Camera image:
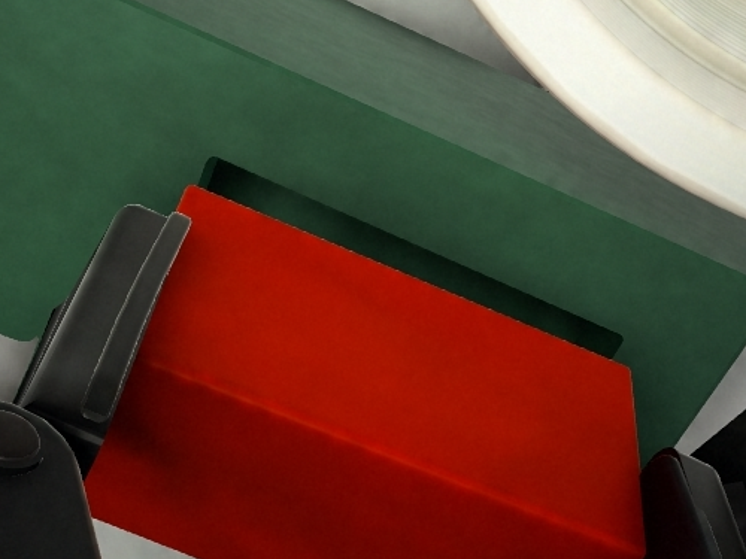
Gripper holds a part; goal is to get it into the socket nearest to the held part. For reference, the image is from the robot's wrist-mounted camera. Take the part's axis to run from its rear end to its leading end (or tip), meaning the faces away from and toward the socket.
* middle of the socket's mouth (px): (371, 341)
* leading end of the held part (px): (369, 352)
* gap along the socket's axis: 0.016 m
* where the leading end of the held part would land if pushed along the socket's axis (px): (380, 294)
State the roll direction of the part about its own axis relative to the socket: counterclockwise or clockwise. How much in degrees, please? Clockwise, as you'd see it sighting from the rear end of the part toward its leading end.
clockwise, 1°
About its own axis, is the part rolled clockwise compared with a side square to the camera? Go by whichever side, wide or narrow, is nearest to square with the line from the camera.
yes
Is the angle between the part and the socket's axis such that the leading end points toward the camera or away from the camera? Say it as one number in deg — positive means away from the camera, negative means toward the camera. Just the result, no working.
-12
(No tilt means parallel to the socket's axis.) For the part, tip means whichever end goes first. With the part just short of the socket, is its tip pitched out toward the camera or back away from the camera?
Out toward the camera
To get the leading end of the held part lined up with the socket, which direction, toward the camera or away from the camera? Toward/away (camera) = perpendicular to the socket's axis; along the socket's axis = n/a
away
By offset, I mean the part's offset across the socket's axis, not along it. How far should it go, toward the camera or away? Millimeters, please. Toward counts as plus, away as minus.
-8 mm
